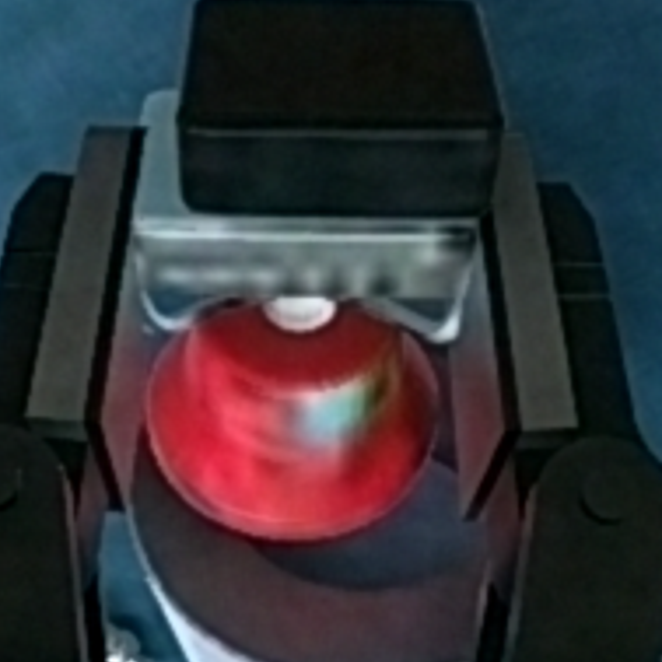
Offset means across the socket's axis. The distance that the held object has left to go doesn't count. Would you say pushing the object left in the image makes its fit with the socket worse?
Yes
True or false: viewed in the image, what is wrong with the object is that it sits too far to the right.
False
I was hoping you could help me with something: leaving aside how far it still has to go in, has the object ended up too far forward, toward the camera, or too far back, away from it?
back
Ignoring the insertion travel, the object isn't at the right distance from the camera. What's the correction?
Bring it closer to the camera.
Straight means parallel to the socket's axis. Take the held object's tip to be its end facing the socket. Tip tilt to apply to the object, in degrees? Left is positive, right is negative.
-7°
